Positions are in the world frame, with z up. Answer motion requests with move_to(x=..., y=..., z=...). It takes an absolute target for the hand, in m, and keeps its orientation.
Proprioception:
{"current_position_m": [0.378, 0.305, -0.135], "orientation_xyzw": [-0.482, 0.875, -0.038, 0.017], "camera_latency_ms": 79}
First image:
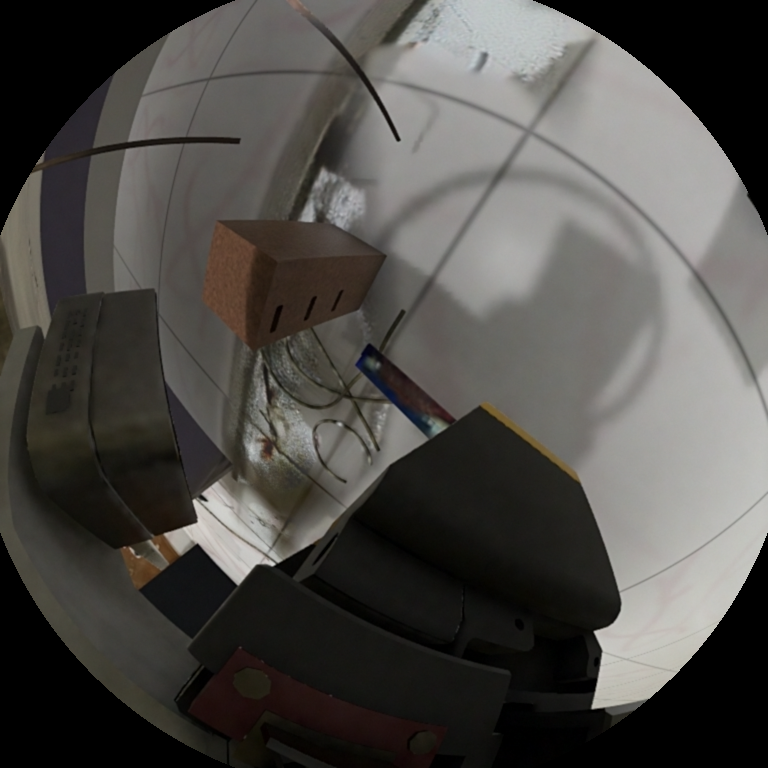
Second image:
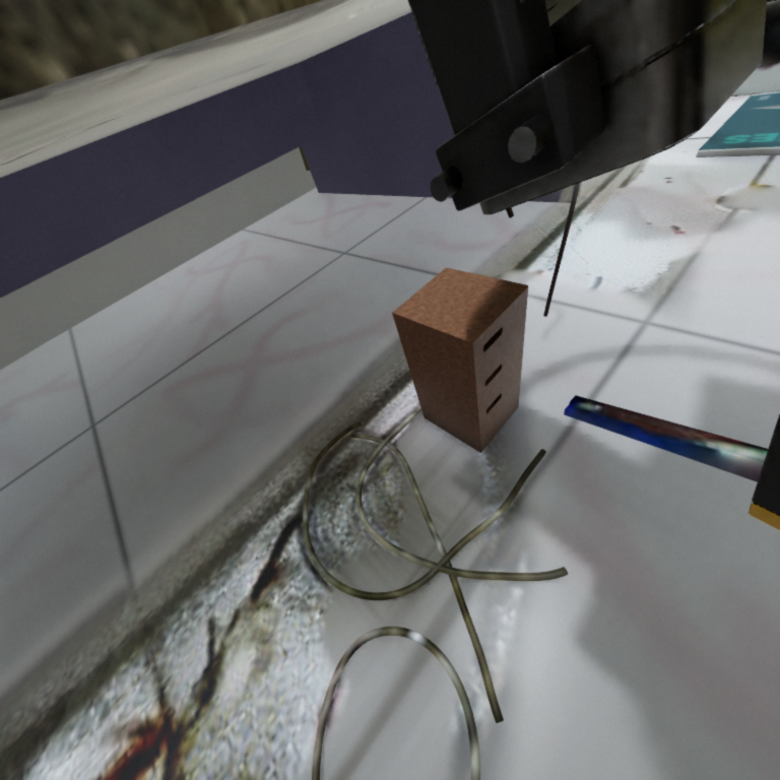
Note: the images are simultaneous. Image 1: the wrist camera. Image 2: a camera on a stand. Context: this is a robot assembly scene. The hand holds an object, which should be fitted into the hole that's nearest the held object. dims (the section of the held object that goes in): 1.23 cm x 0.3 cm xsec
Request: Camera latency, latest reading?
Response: 79 ms

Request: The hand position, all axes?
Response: [0.378, 0.305, -0.135]

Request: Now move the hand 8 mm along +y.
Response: move_to(x=0.378, y=0.313, z=-0.135)
